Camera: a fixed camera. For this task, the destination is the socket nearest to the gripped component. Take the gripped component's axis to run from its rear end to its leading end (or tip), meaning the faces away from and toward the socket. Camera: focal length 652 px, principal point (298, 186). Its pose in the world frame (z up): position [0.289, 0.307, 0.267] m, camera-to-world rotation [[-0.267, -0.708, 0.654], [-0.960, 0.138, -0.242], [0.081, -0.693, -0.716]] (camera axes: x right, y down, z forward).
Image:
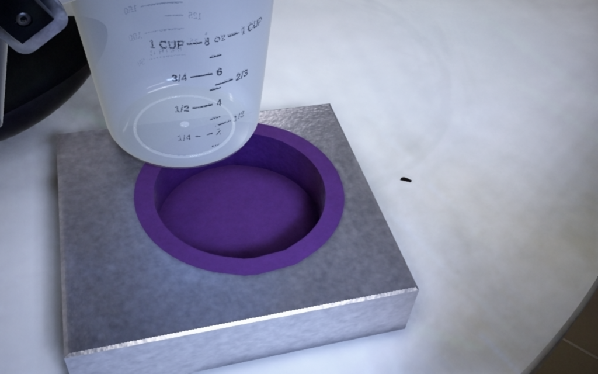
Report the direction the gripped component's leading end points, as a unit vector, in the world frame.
[-0.05, -0.01, -1.00]

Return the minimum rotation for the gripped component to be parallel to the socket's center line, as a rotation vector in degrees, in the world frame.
[1, -3, 0]

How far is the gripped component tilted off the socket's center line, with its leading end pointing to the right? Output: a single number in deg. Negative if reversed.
1.0

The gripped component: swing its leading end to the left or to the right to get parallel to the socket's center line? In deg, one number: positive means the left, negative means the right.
1.0

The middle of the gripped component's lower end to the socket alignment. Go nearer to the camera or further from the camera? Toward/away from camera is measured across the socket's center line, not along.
nearer

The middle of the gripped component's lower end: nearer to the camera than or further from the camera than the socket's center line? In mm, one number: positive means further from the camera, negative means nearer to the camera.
37.3

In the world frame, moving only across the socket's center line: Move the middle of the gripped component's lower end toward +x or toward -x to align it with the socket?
-x

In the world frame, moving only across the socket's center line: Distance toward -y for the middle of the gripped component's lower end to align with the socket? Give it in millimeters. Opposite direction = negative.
17.5

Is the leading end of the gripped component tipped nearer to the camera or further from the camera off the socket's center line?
nearer

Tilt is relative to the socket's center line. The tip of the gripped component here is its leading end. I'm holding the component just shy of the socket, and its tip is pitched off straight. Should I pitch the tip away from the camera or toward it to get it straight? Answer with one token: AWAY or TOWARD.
AWAY
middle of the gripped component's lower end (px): (184, 126)
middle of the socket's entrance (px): (240, 189)
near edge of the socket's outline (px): (244, 258)
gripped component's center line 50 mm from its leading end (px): (177, 29)
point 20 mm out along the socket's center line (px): (241, 156)
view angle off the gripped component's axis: 51.9°
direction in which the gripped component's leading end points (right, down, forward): [-0.06, 0.73, 0.69]
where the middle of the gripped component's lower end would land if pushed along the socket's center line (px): (185, 132)
